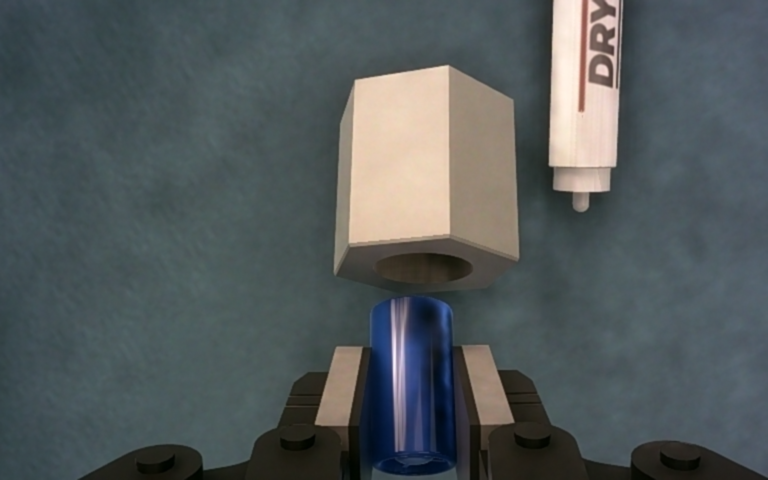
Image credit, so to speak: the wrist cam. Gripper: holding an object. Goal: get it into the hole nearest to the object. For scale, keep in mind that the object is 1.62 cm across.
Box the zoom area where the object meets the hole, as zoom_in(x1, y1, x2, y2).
zoom_in(230, 110, 600, 480)
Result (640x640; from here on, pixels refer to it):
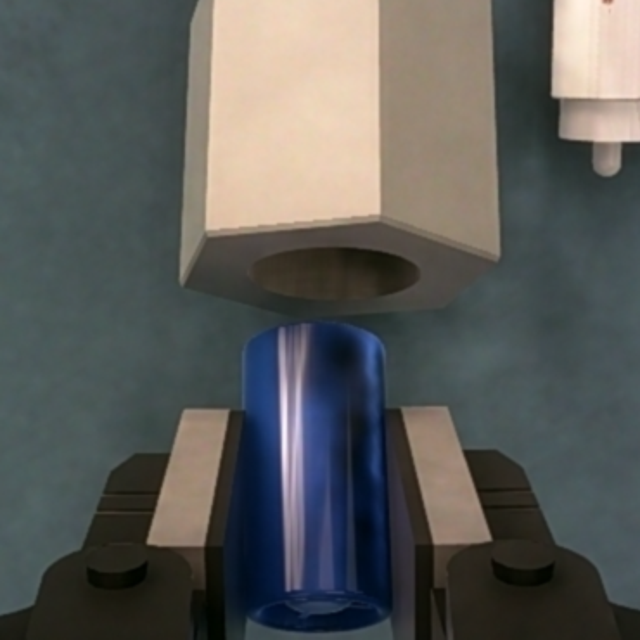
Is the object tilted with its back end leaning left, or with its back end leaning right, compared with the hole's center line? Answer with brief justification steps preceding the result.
Leading end at [313, 351]
30 mm back along its center line: [318, 614]
If it were straight, that would be at [310, 622]
The difference has a component of 8.2 px right
At about 9.47 px/mm, that's 8.2 / 9.47 = 0.9 mm
Its back end leans asin(0.9 / 30) = 2° that way, so its leading end points left
Final answer: right
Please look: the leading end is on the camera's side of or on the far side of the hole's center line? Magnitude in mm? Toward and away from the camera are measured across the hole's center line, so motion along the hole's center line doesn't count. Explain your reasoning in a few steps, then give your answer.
Leading end at [313, 351], hole at [334, 275]
Gap along the axis ≈ 6.1 mm
Pushed straight in, it lands at [314, 300]
Its miss has a component of 25.8 px away from the camera
Scale that way ≈ 2.63 px/mm
Offset = 25.8 / 2.63 = 9.8 mm
Final answer: far side, 9.8 mm
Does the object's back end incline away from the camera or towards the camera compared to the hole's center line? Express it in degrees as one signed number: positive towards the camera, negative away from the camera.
10
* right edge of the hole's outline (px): [421, 275]
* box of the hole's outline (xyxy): [248, 247, 421, 300]
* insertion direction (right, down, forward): [0.02, -0.94, 0.34]
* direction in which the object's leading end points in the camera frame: [0.00, -0.87, 0.50]
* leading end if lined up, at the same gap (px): [333, 328]
